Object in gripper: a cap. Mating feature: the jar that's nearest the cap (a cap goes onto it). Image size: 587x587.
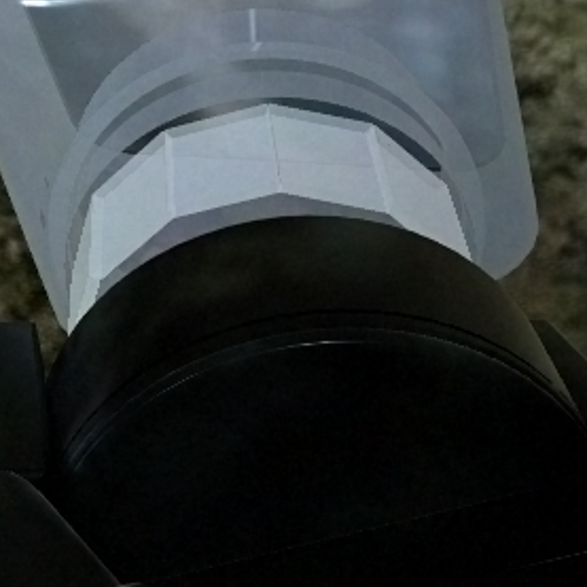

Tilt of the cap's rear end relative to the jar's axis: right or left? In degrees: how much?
Right, 4°
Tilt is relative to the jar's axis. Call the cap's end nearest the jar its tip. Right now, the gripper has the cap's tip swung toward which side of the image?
Left
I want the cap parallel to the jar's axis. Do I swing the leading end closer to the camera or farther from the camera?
Closer
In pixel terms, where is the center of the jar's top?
[277, 356]
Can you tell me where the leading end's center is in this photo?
[291, 432]
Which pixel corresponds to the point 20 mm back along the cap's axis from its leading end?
[328, 574]
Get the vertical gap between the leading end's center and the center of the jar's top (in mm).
12.3 mm
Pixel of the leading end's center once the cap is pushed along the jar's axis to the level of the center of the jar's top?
[281, 354]
